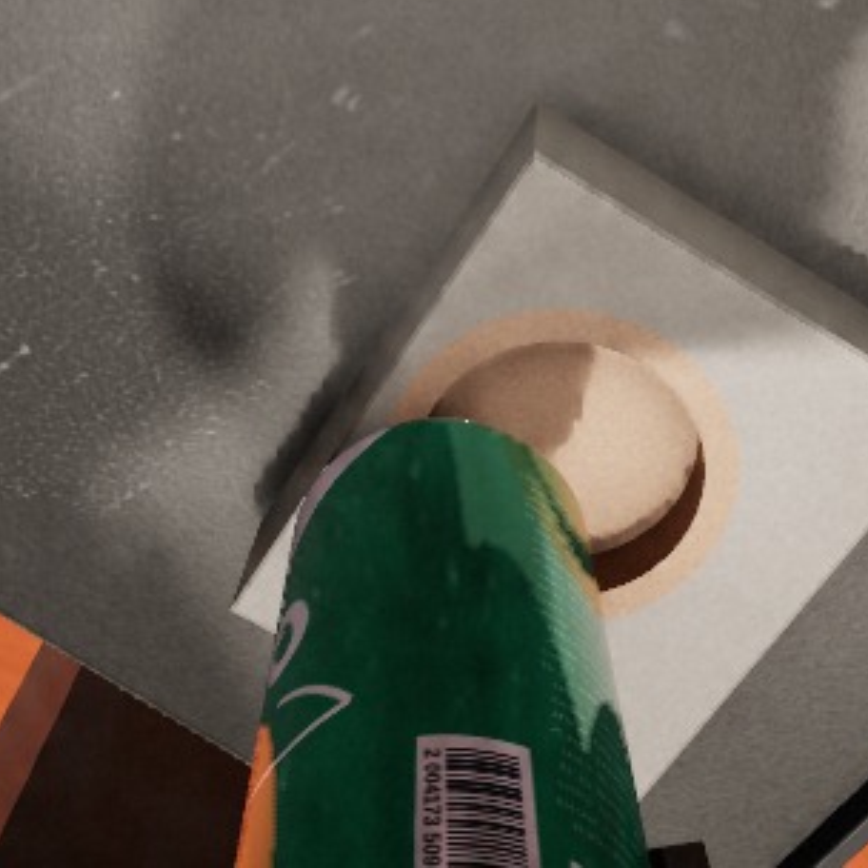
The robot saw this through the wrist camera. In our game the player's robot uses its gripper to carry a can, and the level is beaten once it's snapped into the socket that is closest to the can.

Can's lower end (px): (440, 530)
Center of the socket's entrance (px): (559, 474)
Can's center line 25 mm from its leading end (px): (441, 605)
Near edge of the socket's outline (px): (569, 341)
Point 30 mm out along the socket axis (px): (560, 556)
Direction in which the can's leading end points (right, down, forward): [-0.03, -0.35, 0.93]
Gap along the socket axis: 22.3 mm
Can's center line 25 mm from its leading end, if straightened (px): (430, 608)
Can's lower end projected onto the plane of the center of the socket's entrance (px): (448, 471)
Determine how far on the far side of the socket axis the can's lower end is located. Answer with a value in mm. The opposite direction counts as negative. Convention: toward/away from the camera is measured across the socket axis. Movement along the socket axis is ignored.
1.1
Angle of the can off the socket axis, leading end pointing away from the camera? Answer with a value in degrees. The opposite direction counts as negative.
1
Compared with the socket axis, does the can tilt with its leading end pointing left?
Yes
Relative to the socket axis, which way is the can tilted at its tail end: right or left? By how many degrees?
4 degrees right
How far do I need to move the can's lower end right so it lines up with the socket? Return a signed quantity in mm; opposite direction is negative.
21.6
